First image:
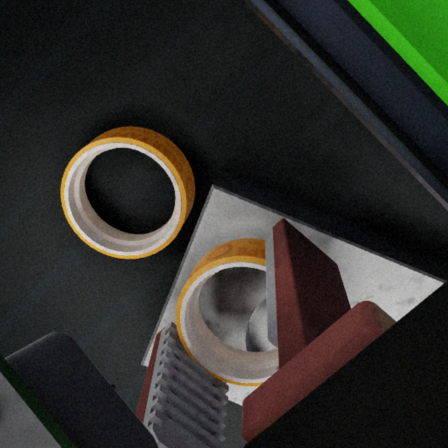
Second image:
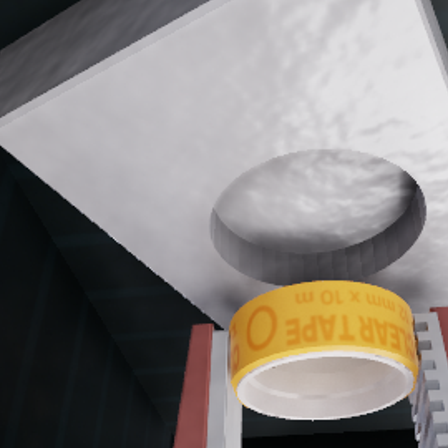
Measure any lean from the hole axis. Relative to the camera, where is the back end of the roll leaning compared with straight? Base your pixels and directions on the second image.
Away from the camera
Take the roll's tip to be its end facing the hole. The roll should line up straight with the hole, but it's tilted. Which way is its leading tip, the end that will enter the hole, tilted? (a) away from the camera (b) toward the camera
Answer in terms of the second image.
b
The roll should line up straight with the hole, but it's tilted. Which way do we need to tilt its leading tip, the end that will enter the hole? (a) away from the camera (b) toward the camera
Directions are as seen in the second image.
a
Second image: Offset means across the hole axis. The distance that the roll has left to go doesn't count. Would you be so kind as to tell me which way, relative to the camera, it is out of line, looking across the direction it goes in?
Away from the camera
